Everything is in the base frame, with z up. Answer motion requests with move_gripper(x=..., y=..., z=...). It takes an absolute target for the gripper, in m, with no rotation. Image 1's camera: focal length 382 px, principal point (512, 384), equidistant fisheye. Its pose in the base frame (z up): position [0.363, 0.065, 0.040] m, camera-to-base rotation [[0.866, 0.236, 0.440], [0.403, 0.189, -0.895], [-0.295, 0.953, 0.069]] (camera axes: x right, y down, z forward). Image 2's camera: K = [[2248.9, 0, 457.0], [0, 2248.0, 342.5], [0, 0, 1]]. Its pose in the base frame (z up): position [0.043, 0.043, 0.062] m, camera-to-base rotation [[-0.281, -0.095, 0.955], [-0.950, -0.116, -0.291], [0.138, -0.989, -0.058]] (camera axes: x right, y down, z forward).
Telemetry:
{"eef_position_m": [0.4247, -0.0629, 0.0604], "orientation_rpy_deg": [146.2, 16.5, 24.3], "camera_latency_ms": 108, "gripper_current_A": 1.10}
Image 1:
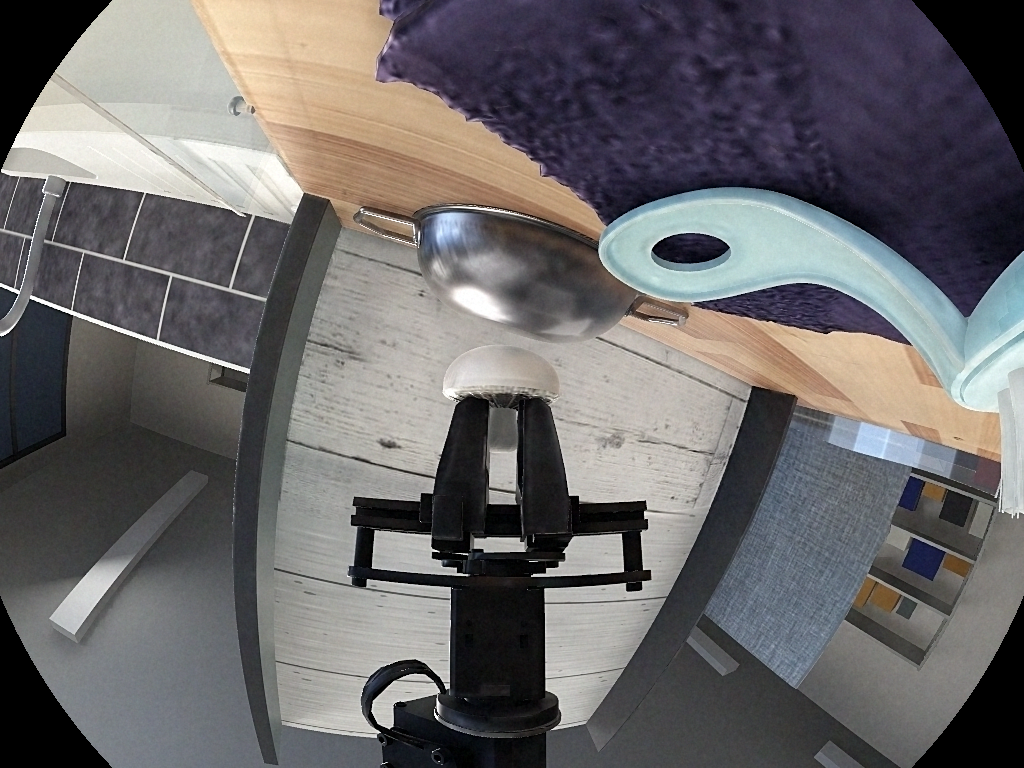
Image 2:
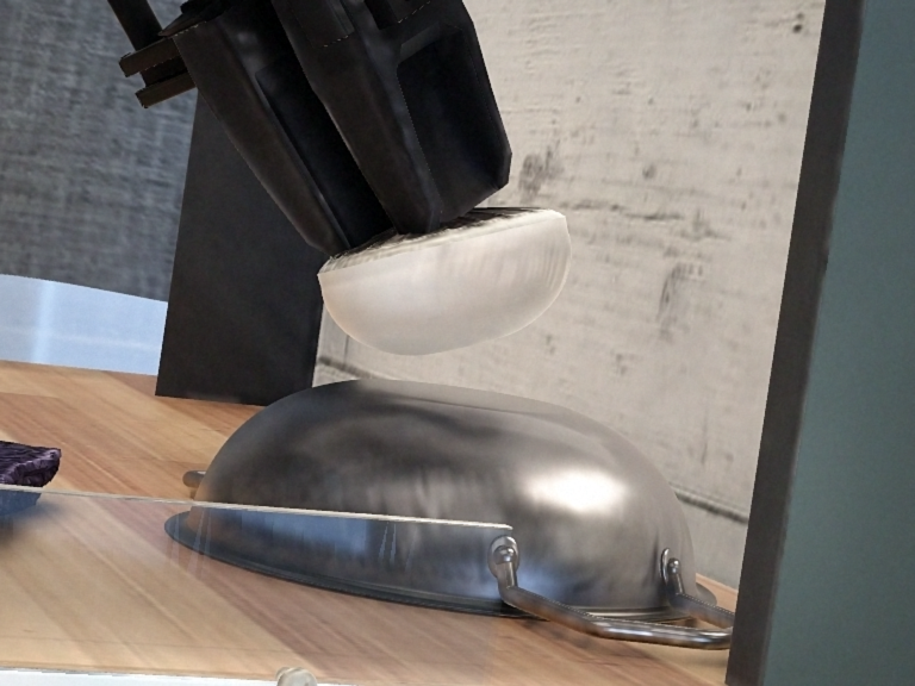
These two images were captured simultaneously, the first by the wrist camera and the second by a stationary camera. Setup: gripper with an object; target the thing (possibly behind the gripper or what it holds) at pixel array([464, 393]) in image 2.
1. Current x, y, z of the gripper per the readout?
[0.4247, -0.0629, 0.0604]
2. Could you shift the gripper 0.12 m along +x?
move_gripper(x=0.5447, y=-0.0629, z=0.0604)
